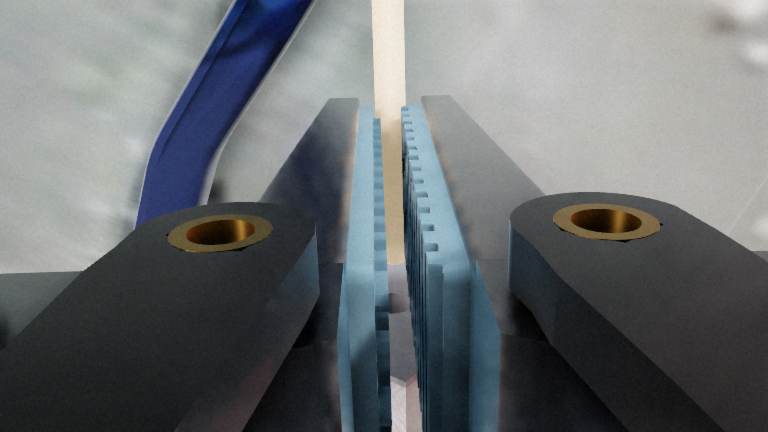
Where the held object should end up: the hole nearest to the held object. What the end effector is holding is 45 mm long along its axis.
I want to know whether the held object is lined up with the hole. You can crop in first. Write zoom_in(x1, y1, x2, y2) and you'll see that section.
zoom_in(230, 72, 590, 432)
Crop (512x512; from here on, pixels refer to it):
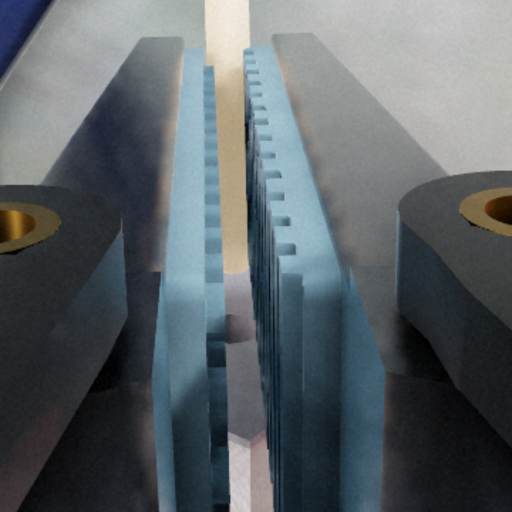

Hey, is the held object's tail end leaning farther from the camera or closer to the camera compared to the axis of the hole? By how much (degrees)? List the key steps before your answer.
If it were straight, the held object would be seen about 65° from end-on
It's seen about 69° from end-on
Its tail end leans 69 - 65 = 4° farther from the camera, so its leading end points closer to the camera
=> Farther, 4°

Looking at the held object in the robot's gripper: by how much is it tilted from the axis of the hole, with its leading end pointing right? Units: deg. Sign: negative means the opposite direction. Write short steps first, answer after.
Leading end at (233, 269)
20 mm back along its center line: (229, 90)
If it were straight, that would be at (232, 93)
The difference has a component of 2.9 px left
At about 9.61 px/mm, that's 2.9 / 9.61 = 0.3 mm
Its tail end leans asin(0.3 / 20) = 1° that way, so its leading end points right
=> 1

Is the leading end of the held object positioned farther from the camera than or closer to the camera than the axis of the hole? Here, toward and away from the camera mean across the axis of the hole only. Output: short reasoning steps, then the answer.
Leading end at (233, 269), hole at (230, 328)
Gap along the axis ≈ 5.9 mm
Pushed straight in, it lands at (234, 317)
Its miss has a component of 11.4 px farther from the camera
Scale that way ≈ 4.18 px/mm
Offset = 11.4 / 4.18 = 2.7 mm
=> Farther
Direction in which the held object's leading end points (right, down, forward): [0.03, 0.95, 0.30]
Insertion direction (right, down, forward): [0.01, 0.93, 0.36]
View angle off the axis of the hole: 62°
